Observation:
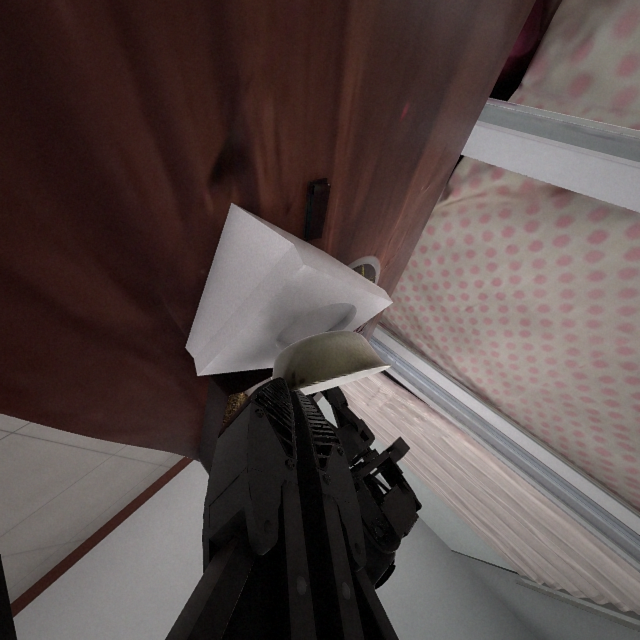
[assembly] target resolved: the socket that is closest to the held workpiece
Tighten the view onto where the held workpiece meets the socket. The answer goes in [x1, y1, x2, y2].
[200, 240, 400, 440]
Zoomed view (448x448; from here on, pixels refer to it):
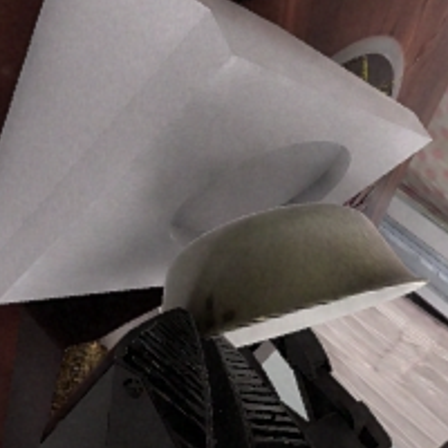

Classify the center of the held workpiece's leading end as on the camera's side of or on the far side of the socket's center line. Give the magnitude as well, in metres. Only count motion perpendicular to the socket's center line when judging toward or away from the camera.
Hard to tell from this view: somewhere between 0.0170 m to the camera's side and 0.0060 m to the camera's side. I'd look again from closer, or from another side.

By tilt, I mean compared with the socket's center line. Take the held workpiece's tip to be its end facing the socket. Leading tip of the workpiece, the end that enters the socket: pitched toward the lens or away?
Toward the lens

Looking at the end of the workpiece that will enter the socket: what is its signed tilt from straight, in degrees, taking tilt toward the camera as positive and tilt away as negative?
4°

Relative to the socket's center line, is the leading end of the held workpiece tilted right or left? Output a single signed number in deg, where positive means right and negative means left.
9

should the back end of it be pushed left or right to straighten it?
right

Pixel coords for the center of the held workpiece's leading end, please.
[261, 227]

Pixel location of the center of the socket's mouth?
[263, 200]

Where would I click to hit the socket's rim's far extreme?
[275, 228]

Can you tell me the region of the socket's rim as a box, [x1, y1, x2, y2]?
[169, 140, 350, 248]

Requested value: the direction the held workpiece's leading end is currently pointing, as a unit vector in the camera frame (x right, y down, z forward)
[-0.27, -0.90, 0.34]

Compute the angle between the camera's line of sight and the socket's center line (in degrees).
68

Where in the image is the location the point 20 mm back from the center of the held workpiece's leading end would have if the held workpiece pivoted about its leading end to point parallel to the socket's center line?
[281, 271]

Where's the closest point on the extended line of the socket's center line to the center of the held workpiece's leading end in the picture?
[276, 229]

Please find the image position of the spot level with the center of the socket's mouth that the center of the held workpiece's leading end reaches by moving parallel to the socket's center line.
[247, 197]
